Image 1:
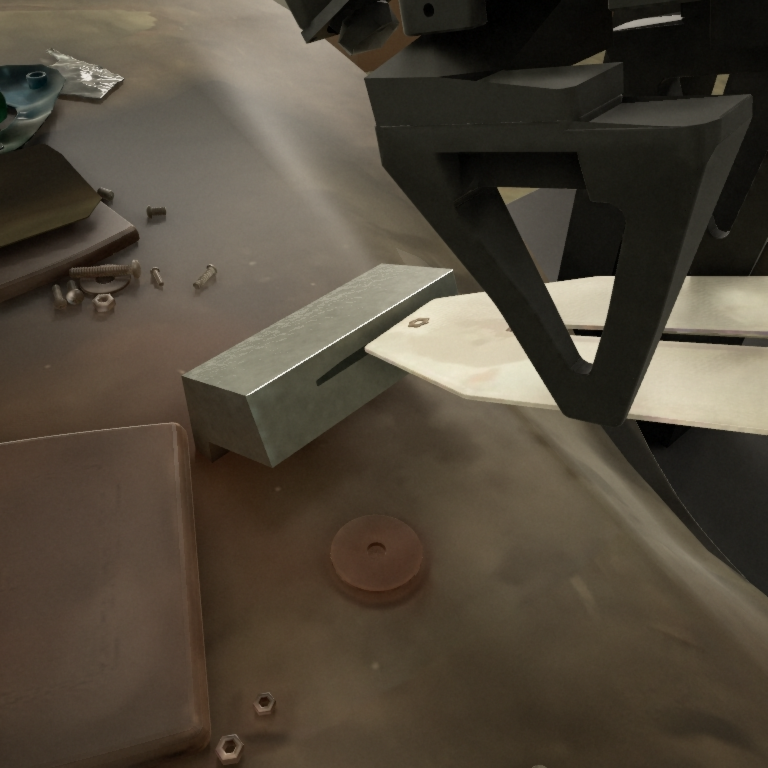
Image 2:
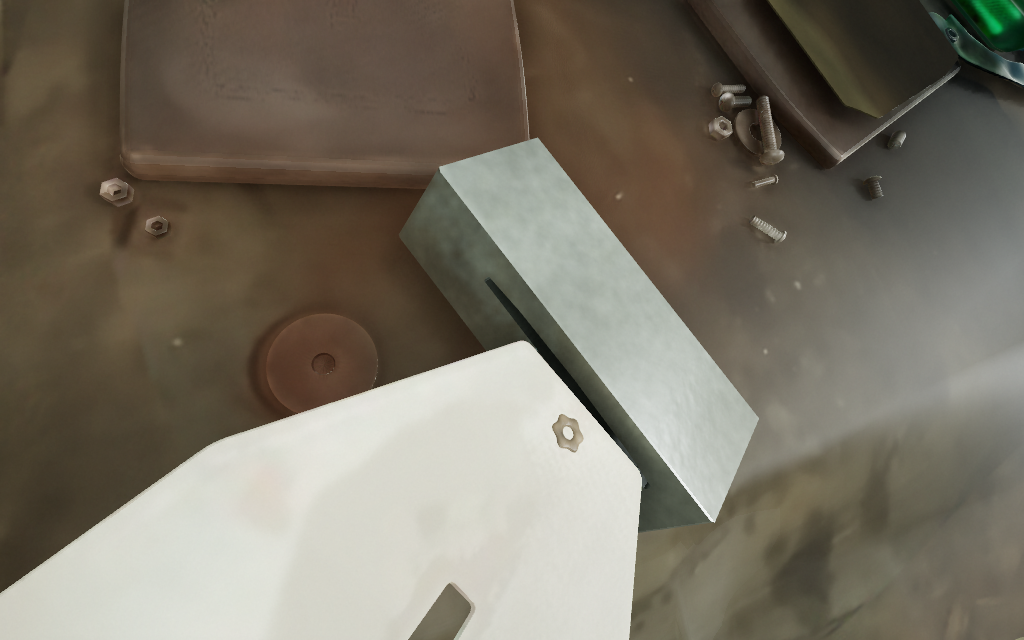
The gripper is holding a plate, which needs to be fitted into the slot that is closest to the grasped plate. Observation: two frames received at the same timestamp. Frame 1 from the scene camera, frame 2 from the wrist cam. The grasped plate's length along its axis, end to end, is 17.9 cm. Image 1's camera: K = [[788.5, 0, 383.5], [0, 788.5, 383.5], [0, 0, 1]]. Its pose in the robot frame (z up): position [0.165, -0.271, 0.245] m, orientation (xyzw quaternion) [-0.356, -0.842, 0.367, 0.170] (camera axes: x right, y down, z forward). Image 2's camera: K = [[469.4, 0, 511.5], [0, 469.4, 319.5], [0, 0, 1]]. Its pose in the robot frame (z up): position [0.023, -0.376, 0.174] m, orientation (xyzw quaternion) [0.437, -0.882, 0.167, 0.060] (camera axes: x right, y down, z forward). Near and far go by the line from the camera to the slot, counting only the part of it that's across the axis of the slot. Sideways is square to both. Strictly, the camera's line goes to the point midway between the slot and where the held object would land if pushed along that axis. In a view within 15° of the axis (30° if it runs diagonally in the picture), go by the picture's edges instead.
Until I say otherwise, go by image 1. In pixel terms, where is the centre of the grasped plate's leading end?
(396, 324)
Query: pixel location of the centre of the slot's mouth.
(381, 340)
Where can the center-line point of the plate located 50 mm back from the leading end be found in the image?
(521, 326)
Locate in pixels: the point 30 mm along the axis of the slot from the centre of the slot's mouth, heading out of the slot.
(444, 351)
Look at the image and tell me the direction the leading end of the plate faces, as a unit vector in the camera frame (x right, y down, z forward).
[-0.74, -0.06, 0.67]
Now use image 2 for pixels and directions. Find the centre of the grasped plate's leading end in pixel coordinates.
(581, 402)
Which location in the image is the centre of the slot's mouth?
(568, 381)
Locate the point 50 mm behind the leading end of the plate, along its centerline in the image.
(443, 619)
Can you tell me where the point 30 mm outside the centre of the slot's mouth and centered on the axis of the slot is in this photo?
(486, 463)
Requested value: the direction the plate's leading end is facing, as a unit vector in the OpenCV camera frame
[0.50, -0.49, 0.71]
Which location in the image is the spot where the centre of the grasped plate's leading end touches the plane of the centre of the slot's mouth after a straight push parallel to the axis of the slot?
(592, 390)
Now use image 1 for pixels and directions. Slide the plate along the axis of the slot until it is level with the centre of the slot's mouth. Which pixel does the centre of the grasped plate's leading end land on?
(387, 323)
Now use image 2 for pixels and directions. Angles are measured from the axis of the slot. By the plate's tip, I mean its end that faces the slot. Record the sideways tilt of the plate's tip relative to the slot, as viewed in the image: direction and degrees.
Left, 6.9°
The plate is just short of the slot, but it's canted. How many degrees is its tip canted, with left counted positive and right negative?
+6.9°
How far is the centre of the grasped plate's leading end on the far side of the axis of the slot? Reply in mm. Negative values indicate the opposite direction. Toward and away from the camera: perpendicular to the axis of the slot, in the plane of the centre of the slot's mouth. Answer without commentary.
-3.3
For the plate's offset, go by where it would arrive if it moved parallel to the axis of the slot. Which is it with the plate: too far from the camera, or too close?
Too close to the camera, 3.3 mm.
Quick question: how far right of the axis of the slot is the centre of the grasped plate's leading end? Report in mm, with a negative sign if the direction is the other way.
+5.4
